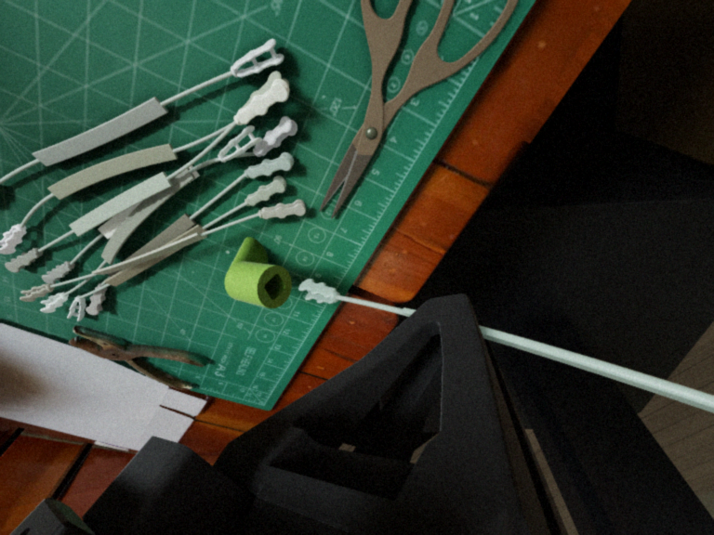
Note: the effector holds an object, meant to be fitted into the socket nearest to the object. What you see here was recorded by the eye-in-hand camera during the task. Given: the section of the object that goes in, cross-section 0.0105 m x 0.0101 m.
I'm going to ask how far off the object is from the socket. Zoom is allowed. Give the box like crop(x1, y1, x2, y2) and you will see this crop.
crop(220, 240, 340, 360)
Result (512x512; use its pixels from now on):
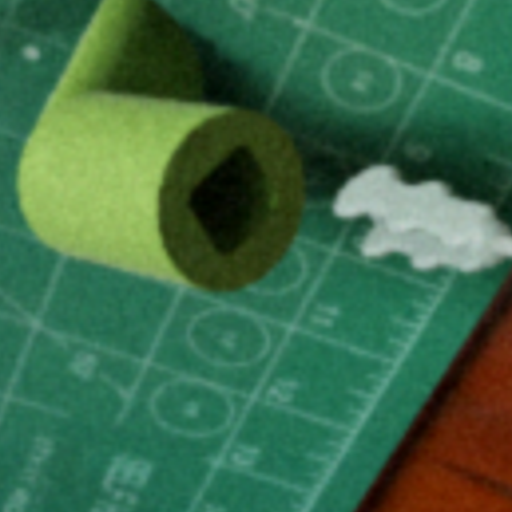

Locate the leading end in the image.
(364, 207)

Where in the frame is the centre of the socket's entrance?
(234, 200)

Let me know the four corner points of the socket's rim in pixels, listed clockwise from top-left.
(183, 197), (244, 140), (282, 204), (224, 262)

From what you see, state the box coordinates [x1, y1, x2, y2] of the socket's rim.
[183, 140, 282, 262]

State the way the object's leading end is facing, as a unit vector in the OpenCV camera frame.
[-0.65, -0.13, 0.75]

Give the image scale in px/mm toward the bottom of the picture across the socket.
6.5

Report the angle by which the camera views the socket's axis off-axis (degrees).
39

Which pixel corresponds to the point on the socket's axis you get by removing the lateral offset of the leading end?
(359, 224)

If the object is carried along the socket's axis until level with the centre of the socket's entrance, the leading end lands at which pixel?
(239, 185)

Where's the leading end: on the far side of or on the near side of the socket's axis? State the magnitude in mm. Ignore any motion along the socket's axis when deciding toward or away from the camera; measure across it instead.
0.3 mm to the far side

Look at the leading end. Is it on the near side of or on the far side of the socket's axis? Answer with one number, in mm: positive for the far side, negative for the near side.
0.3

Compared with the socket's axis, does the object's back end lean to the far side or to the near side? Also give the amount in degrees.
11° to the near side

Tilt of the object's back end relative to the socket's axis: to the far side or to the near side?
near side

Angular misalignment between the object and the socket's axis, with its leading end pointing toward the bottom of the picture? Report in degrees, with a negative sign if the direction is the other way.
-5

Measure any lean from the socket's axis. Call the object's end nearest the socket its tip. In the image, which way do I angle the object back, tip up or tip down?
Tip down

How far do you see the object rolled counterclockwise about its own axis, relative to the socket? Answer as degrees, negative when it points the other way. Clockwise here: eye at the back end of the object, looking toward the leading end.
1

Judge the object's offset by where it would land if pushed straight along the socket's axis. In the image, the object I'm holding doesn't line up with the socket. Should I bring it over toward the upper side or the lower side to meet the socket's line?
lower

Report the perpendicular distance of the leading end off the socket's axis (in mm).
2.5
